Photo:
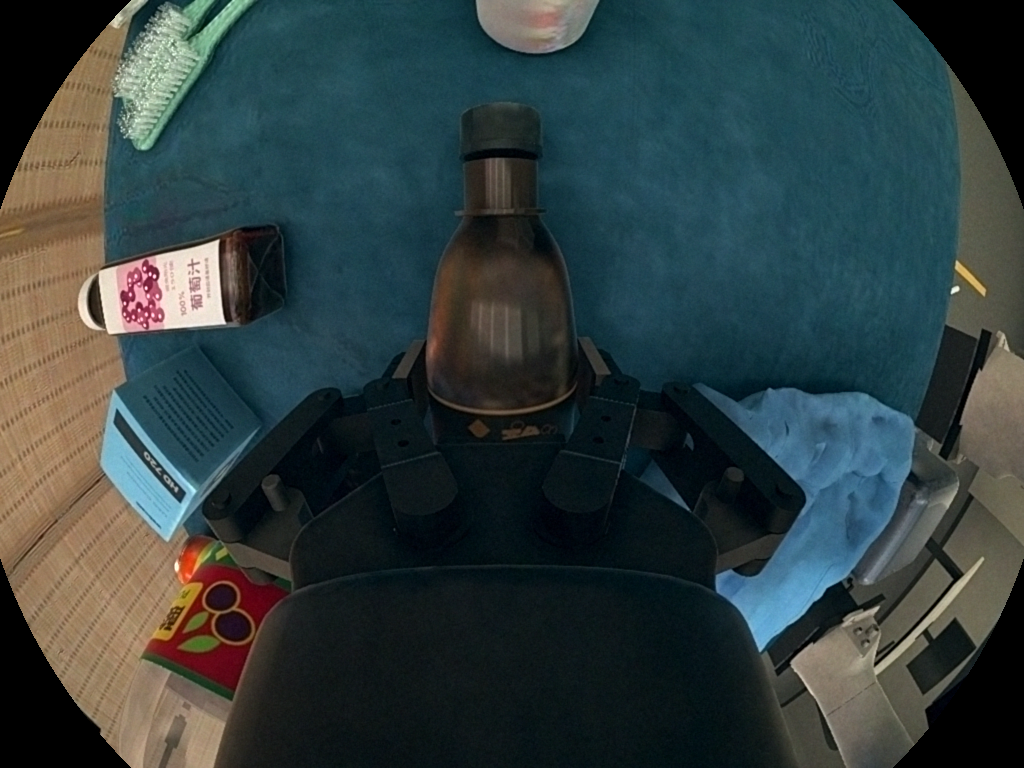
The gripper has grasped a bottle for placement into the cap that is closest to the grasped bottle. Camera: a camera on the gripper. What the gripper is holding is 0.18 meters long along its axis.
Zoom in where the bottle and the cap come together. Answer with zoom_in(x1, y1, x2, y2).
zoom_in(280, 30, 710, 460)
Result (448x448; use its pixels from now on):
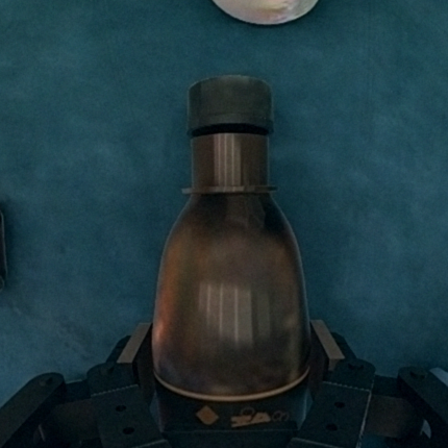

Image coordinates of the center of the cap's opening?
(230, 132)

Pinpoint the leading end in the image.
(229, 138)

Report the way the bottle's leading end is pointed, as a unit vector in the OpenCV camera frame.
[-0.01, -0.90, -0.44]

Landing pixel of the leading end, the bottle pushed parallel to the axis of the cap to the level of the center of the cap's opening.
(229, 124)

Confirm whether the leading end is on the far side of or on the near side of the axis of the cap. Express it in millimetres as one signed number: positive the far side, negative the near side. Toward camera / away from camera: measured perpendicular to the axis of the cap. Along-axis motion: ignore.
-12.9

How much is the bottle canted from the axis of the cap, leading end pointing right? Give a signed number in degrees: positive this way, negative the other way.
0

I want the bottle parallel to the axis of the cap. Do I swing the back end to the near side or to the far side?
near side

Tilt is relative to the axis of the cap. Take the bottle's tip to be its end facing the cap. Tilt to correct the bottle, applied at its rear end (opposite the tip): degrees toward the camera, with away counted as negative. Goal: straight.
3°
